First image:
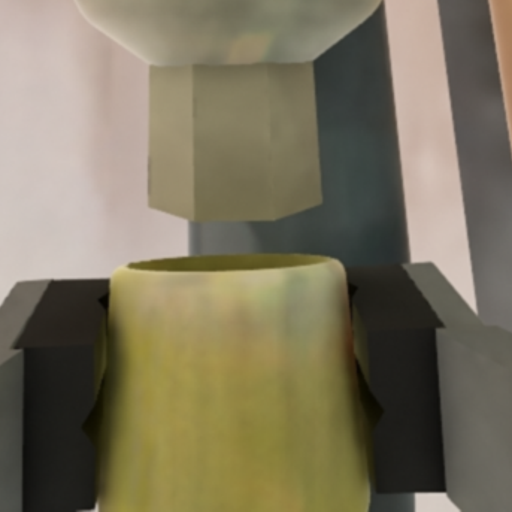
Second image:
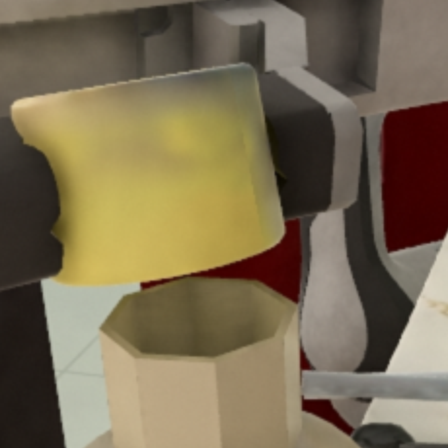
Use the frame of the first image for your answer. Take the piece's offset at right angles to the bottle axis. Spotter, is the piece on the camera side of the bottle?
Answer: Yes
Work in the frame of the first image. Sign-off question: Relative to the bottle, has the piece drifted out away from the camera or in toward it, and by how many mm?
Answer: In toward the camera, 5.4 mm
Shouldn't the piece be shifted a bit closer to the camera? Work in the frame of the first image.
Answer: No
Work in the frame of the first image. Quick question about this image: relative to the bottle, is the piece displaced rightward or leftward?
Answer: It's displaced leftward.
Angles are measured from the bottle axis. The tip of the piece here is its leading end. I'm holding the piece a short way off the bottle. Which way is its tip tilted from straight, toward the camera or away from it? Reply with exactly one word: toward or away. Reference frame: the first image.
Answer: away
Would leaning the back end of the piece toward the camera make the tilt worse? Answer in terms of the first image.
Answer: Yes
